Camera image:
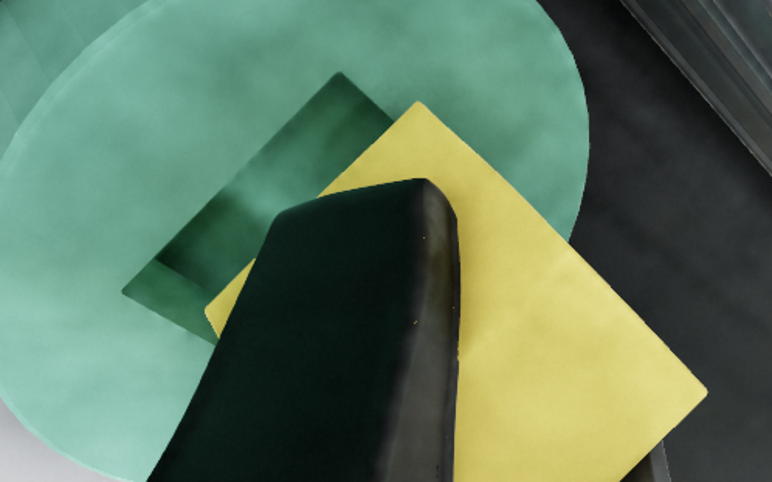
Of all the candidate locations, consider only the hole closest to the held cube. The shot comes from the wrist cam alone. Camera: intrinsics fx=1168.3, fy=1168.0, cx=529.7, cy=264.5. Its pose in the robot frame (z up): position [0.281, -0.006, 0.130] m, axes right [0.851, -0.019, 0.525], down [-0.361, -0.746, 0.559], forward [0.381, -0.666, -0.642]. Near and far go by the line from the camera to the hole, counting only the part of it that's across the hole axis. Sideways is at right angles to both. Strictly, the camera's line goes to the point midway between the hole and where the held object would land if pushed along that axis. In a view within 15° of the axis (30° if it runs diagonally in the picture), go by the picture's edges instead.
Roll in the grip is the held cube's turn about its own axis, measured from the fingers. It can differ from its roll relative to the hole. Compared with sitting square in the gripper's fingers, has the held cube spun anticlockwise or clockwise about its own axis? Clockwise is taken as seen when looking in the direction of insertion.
clockwise
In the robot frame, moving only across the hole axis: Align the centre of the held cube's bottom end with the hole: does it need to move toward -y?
no
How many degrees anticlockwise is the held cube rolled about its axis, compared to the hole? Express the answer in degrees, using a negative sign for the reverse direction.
-1
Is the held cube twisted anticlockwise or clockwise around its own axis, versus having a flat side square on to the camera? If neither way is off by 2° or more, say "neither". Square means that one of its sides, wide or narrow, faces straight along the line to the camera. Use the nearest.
anticlockwise
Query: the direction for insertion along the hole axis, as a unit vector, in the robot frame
[0.00, 0.00, -1.00]
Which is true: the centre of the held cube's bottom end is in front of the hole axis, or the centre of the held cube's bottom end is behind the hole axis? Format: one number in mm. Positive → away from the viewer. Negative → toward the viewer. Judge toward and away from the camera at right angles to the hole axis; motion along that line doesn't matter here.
3.4
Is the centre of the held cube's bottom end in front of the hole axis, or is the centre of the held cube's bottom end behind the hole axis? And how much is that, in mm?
3.4 mm behind
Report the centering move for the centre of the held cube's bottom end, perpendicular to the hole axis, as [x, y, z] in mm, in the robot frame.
[-6.0, 1.3, 0.0]
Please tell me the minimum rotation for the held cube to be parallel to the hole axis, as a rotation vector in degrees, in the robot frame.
[3, 1, 0]
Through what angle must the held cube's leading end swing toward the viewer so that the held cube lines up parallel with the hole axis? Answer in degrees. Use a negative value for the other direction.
3
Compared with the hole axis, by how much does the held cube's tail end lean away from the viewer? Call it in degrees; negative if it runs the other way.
-3
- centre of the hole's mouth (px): (322,249)
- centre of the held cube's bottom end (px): (393,273)
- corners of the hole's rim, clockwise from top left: (337,68), (493,213), (309,398), (118,292)
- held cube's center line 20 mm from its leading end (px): (469,366)
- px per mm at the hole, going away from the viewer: 5.8
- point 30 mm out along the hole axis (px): (434,400)
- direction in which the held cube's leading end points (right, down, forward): [-0.51, -0.52, 0.68]
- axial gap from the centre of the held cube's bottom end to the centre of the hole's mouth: 7.5 mm
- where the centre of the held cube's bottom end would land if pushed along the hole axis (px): (366,240)
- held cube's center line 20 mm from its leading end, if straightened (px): (472,372)
